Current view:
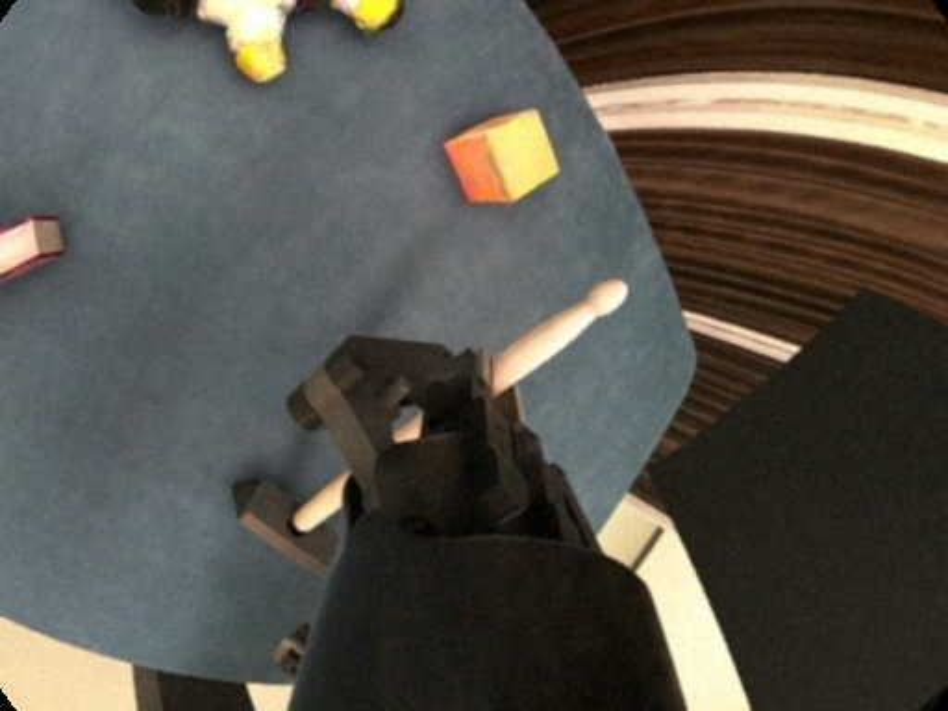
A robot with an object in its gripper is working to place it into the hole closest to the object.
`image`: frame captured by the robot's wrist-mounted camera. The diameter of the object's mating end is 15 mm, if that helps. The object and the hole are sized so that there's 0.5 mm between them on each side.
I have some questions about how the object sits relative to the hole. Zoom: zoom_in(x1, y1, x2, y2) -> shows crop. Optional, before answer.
zoom_in(240, 460, 430, 650)
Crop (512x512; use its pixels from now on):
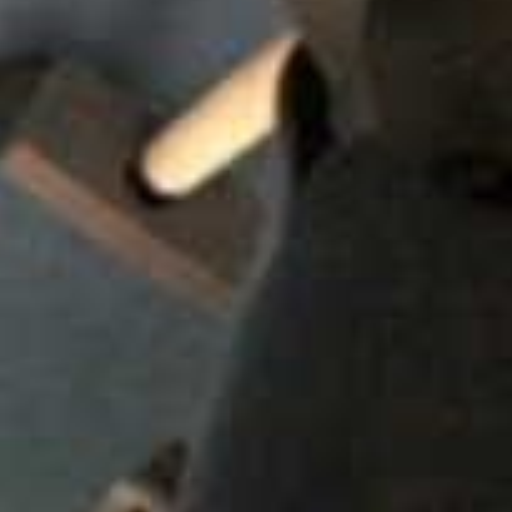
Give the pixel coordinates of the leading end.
(164, 170)
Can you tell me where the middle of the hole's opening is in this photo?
(150, 179)
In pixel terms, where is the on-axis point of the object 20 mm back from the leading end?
(205, 141)
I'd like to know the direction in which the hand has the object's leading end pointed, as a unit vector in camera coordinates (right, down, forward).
[-0.75, 0.60, 0.29]
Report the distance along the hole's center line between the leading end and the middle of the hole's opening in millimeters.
1 mm
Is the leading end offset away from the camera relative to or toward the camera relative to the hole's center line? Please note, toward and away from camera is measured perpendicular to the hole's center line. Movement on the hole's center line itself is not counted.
away
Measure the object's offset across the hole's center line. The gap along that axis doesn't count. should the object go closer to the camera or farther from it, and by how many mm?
closer to the camera, 5 mm
